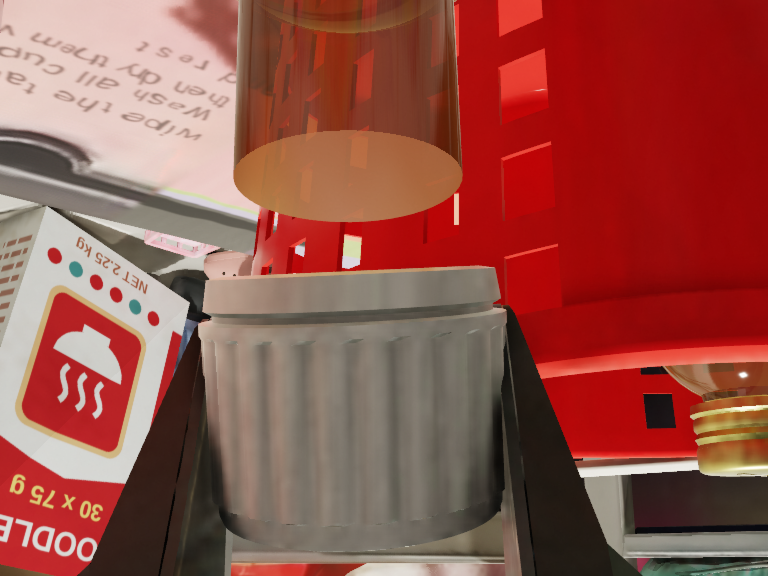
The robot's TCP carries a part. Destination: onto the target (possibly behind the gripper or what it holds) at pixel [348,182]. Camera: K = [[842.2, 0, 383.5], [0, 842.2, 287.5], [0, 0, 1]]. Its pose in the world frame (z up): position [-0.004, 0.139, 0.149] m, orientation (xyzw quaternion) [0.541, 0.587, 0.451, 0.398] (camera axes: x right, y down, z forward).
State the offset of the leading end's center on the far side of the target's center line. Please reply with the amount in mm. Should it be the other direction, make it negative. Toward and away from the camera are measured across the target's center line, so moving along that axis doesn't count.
4.0

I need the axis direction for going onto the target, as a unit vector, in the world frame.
[0.00, 0.00, -1.00]

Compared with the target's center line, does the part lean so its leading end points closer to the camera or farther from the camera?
closer

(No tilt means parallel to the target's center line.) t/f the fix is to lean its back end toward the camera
true

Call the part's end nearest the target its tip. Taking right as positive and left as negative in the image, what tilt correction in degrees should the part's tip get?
2.0°

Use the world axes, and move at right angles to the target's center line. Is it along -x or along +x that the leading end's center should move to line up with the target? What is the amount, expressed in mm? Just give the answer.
4.0 mm -x

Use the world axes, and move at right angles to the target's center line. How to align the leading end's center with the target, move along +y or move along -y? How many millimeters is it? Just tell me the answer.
0.4 mm -y
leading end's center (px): (351, 271)
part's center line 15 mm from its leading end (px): (357, 410)
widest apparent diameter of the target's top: 227 px
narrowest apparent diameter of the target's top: 91 px
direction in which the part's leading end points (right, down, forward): [-0.04, -1.00, -0.02]
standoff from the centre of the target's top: 8.6 mm
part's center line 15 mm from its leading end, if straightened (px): (352, 411)
